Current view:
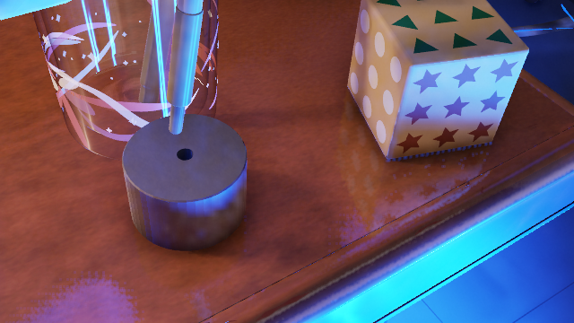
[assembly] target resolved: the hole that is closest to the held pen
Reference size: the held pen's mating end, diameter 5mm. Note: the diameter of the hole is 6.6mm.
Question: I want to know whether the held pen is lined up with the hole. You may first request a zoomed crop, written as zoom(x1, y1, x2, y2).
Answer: zoom(100, 40, 260, 200)
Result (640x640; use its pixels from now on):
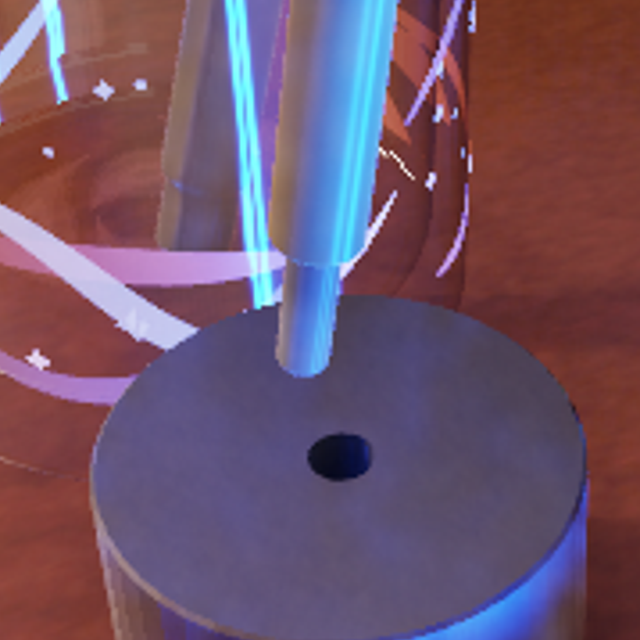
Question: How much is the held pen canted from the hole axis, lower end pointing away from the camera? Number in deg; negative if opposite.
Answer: -3
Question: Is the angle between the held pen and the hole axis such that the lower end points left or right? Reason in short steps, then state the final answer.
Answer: Lower end at [302, 361]
30 mm back along its center line: [333, 91]
If it were straight, that would be at [279, 101]
The difference has a component of 54.8 px right
At about 11.9 px/mm, that's 54.8 / 11.9 = 4.6 mm
Its top leans asin(4.6 / 30) = 9° that way, so its lower end points left
Final answer: Left
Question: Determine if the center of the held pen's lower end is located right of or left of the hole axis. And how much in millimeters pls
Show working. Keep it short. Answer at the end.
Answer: Lower end at [302, 361], hole at [341, 456]
Gap along the axis ≈ 19.2 mm
Pushed straight in, it lands at [314, 503]
Its miss has a component of 30.1 px left
Scale that way ≈ 10.18 px/mm
Offset = 30.1 / 10.18 = 3.0 mm
Final answer: Left, 3.0 mm
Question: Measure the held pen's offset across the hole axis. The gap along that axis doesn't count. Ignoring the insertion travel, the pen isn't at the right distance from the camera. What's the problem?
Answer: It's too close to the camera.
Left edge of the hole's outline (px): [307, 459]
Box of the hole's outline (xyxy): [307, 433, 374, 480]
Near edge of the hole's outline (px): [343, 480]
